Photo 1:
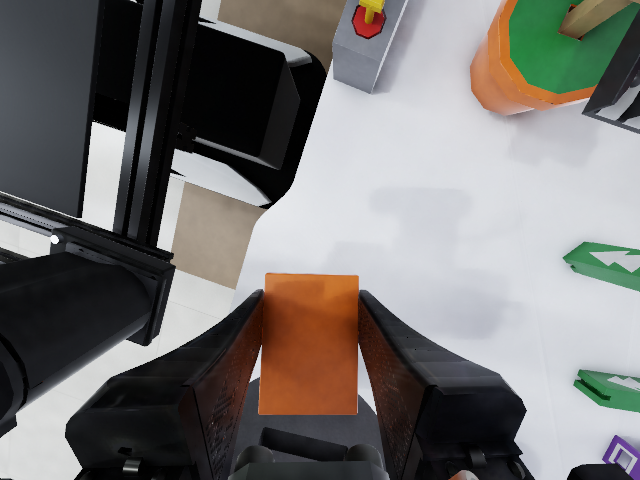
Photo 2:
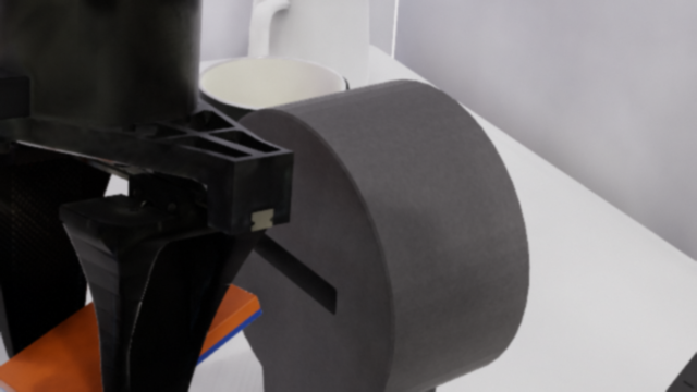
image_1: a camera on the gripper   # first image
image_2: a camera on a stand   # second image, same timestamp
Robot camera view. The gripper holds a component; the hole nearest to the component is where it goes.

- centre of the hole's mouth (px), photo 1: (304, 446)
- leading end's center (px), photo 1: (308, 410)
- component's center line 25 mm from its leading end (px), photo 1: (309, 359)
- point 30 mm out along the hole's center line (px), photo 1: (313, 404)
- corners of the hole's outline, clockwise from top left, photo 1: (263, 426), (348, 446), (349, 468), (257, 446)
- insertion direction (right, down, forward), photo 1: [-0.18, 0.97, 0.19]
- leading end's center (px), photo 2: (211, 280)
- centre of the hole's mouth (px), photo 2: (292, 268)
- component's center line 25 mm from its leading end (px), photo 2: (153, 324)
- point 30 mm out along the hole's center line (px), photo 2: (218, 292)
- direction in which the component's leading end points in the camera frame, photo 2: [0.68, -0.52, 0.52]
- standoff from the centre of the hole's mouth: 34.0 mm
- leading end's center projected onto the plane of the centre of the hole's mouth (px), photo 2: (297, 253)
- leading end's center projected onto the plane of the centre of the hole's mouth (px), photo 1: (297, 460)

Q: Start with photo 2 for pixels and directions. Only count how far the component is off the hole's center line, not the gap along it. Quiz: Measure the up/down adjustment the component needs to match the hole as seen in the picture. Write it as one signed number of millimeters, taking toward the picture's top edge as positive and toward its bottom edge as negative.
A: -4.4 mm

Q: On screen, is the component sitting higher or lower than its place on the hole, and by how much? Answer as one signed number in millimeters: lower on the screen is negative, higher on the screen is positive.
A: +4.4 mm

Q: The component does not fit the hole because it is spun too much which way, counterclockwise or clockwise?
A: counterclockwise

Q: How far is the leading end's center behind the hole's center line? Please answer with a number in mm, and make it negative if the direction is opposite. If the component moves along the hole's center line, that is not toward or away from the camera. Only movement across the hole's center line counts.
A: -6.2

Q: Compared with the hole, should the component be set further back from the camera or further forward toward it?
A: Further back
